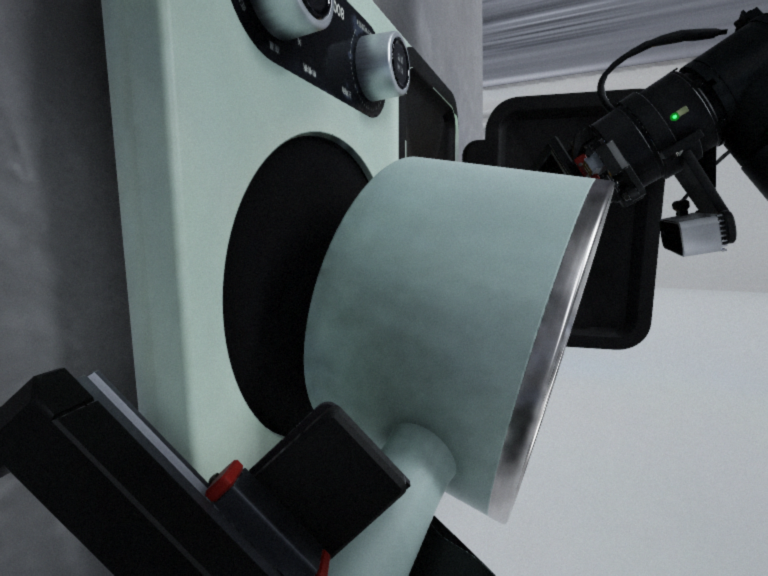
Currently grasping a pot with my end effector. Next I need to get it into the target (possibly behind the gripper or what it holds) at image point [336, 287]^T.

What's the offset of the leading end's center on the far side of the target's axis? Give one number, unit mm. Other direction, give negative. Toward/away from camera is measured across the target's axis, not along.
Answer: 24
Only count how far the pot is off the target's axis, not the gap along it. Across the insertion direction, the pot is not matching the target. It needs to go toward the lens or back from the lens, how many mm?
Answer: Toward the lens, 24 mm.
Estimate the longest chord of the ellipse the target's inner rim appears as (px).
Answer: 309
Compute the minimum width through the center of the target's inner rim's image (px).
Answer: 168
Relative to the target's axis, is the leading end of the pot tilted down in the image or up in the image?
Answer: up
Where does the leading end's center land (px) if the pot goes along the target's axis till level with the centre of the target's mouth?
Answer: (356, 294)
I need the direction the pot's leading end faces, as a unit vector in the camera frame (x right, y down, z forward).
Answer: [-0.86, -0.27, 0.44]
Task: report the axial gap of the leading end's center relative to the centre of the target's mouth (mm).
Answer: 23
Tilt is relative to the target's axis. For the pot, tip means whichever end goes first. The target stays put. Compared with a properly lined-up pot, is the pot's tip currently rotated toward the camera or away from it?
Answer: The tip is rotated 2° away from the camera.
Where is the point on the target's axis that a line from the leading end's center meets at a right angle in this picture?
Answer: (374, 290)
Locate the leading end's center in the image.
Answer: (392, 297)
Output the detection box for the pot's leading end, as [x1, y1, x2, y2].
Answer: [302, 156, 447, 427]
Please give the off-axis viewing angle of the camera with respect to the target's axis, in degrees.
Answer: 59
